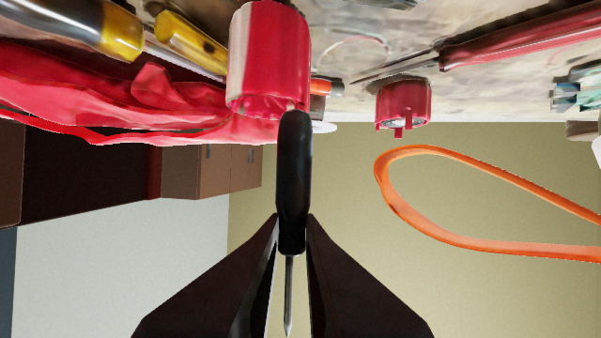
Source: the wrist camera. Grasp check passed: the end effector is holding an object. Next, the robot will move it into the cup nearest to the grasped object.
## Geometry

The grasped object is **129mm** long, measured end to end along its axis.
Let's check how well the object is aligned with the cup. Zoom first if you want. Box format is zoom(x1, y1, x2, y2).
zoom(190, 20, 410, 240)
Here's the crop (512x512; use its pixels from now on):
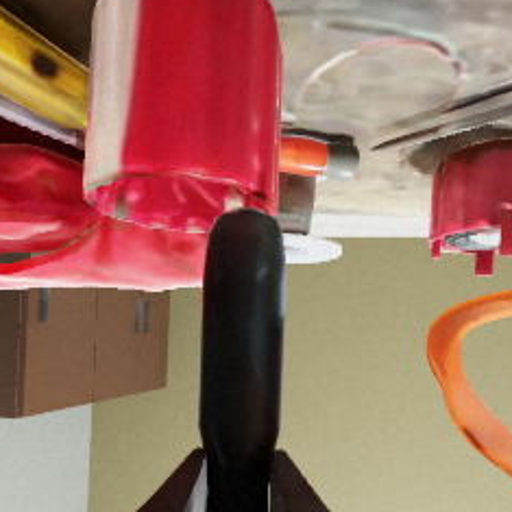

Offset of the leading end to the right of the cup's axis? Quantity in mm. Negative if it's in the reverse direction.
16

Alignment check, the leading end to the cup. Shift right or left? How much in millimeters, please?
16 mm left

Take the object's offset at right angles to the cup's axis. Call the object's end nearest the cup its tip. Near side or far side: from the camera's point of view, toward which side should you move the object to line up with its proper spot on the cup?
Far side

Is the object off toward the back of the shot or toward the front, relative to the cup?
Toward the front

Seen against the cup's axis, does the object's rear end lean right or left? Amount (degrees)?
0.5° right
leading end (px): x=246, y=212
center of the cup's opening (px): x=183, y=208
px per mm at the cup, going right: 3.8
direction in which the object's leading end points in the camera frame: [0.03, -1.00, 0.02]
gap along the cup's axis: 3 mm
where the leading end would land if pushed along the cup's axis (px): x=247, y=201
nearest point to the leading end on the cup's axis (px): x=182, y=218
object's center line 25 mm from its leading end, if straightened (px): x=243, y=312
